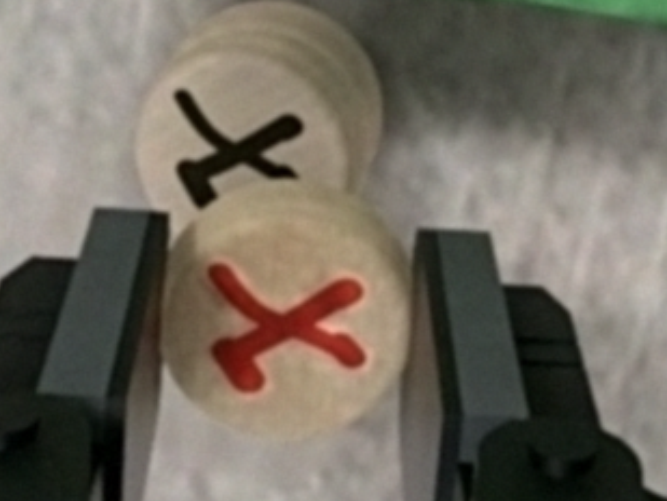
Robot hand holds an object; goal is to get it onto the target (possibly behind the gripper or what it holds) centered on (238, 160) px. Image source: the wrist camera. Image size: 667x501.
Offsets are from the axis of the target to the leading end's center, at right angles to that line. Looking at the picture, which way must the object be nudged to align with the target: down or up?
Up

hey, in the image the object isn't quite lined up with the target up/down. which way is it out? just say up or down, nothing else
down

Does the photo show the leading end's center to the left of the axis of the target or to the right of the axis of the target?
Right

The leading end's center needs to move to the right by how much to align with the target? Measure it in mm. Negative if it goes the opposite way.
-9.3

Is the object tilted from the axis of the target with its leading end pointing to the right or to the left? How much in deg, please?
15° left

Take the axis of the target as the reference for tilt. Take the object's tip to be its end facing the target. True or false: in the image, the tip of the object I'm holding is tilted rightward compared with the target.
False

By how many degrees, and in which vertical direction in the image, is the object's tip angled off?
4° up

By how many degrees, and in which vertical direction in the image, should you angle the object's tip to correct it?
4° down

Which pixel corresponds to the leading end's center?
[288, 285]

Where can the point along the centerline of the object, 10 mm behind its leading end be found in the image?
[286, 333]

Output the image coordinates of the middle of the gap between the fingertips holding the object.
[287, 345]

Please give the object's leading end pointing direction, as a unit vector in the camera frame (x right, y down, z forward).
[-0.09, -0.33, 0.94]

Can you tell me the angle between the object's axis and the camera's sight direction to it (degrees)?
26

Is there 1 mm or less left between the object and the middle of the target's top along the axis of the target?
No

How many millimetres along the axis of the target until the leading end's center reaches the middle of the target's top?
13.8 mm

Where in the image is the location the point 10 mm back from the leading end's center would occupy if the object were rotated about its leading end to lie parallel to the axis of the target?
[257, 325]

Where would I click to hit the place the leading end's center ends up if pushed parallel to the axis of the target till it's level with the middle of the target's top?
[327, 237]
